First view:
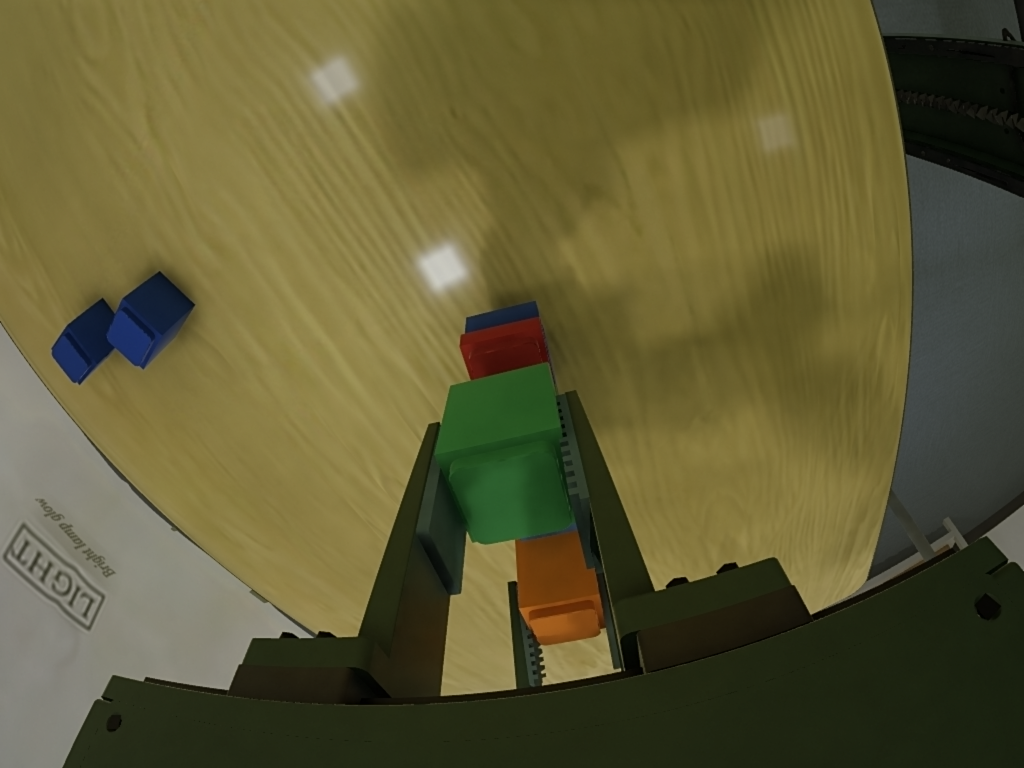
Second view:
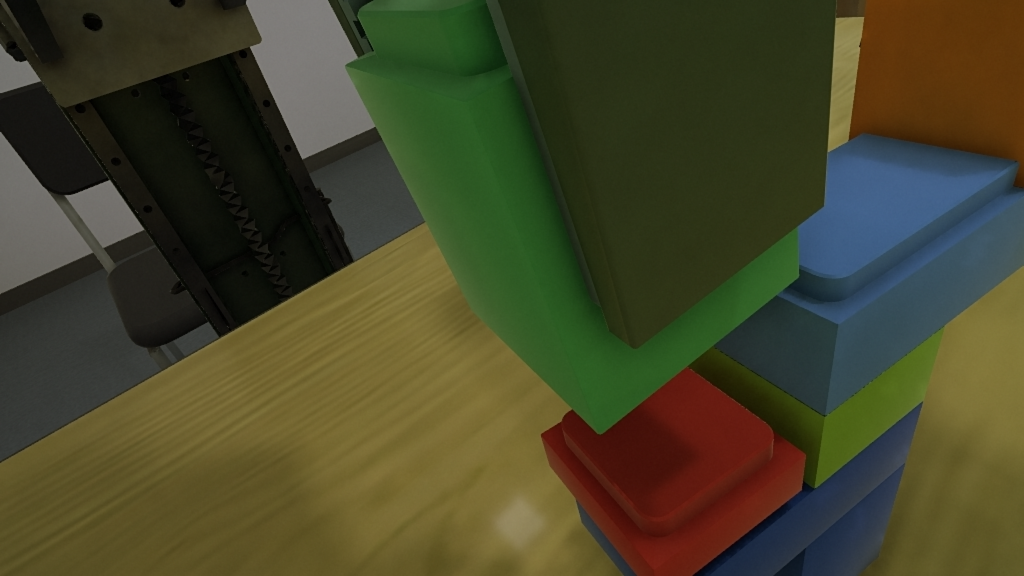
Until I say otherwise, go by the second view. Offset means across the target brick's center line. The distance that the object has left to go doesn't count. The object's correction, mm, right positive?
4.2 mm
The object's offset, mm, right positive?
-4.2 mm
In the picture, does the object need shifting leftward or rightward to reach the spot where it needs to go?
It needs shifting rightward.
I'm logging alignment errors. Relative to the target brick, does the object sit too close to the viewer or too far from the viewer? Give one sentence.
It sits too close to the viewer.
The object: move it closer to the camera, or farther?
Farther
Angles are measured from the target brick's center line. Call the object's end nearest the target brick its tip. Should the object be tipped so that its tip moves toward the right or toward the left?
Its tip should move toward the left.
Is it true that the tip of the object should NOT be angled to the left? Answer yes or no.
no
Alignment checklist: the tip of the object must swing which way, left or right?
left
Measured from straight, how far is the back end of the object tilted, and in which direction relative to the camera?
4°, toward the camera
